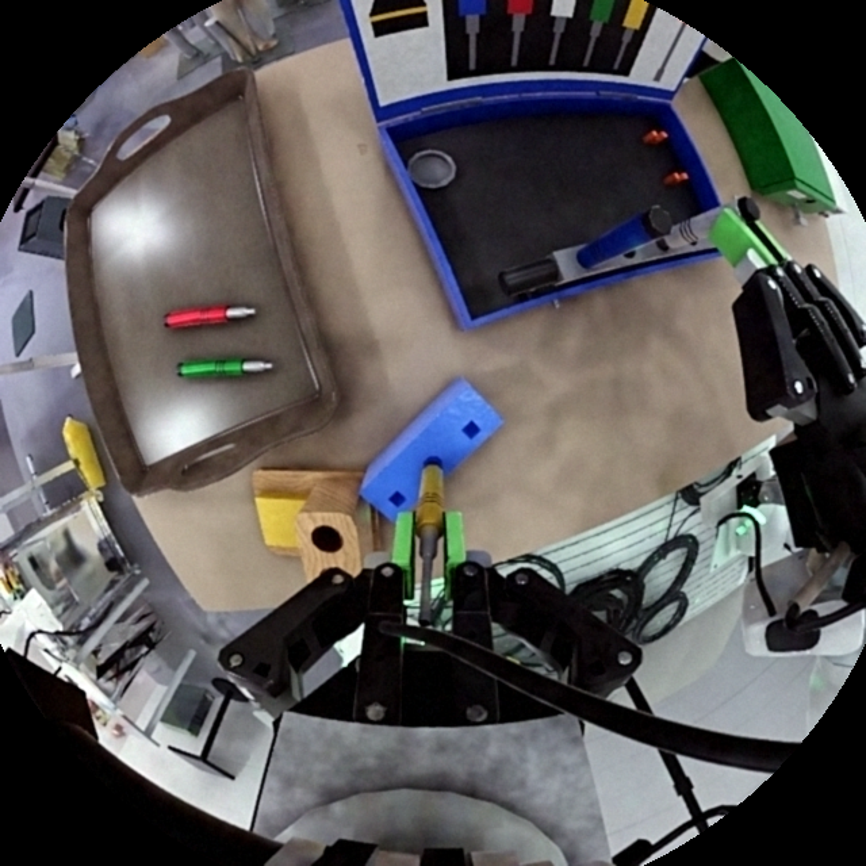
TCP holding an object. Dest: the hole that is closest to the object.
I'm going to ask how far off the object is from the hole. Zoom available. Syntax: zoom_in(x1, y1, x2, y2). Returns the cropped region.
zoom_in(350, 430, 490, 570)
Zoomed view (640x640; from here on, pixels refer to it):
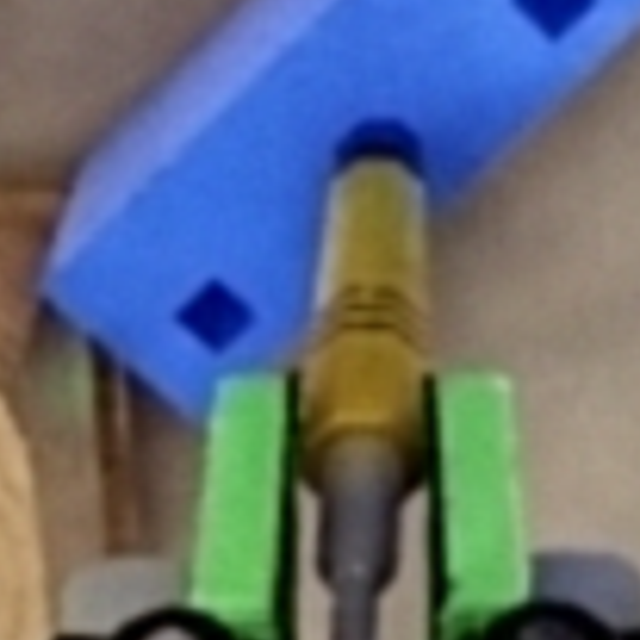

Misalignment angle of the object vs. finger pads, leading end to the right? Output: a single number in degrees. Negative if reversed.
1

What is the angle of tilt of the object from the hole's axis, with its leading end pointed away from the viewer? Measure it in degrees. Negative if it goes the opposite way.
-1

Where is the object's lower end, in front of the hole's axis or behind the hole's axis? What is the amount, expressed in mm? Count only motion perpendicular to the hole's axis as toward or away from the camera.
Behind, 0.1 mm

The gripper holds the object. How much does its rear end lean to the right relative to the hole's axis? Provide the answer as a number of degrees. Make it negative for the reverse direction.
-4

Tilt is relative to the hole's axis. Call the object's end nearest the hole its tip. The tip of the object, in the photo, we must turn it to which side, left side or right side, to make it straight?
left
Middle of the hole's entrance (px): (380, 164)
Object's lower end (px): (379, 179)
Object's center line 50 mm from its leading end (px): (369, 348)
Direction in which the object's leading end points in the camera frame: [0.02, -0.29, 0.96]

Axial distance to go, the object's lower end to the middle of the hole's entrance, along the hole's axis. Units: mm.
Hard to tell from this far: about 0 to 18 mm. A closer look would settle it.
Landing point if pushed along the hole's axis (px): (377, 164)
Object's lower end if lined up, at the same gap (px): (382, 178)
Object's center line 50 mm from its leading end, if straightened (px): (397, 340)
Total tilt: 4 degrees
